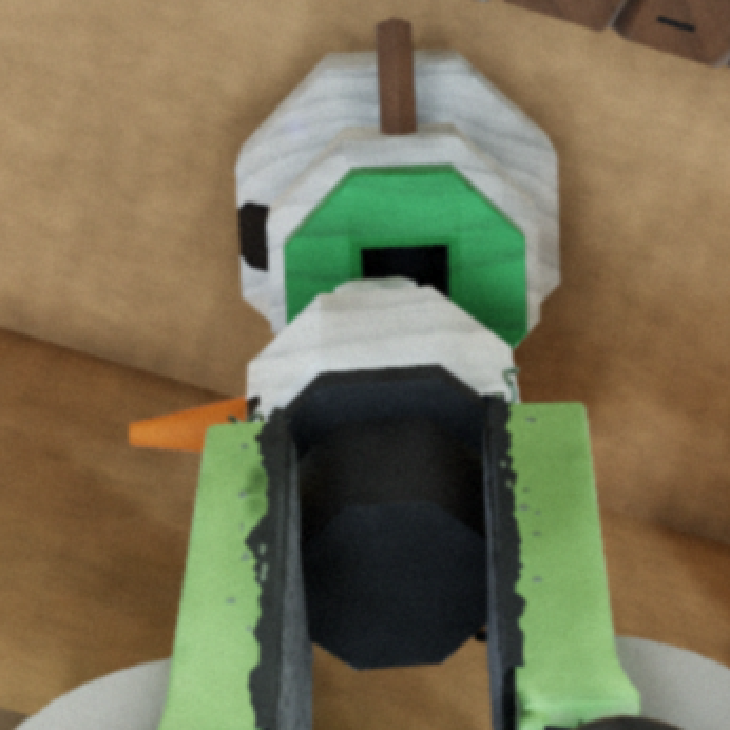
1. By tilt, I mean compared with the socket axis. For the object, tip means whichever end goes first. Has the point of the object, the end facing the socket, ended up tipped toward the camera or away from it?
Toward the camera
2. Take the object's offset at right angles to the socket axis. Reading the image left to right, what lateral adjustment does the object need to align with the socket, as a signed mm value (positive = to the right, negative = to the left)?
+3 mm
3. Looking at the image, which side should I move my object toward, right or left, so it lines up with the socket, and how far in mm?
Right, 3 mm
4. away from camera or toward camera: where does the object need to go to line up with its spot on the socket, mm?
away from camera, 1 mm
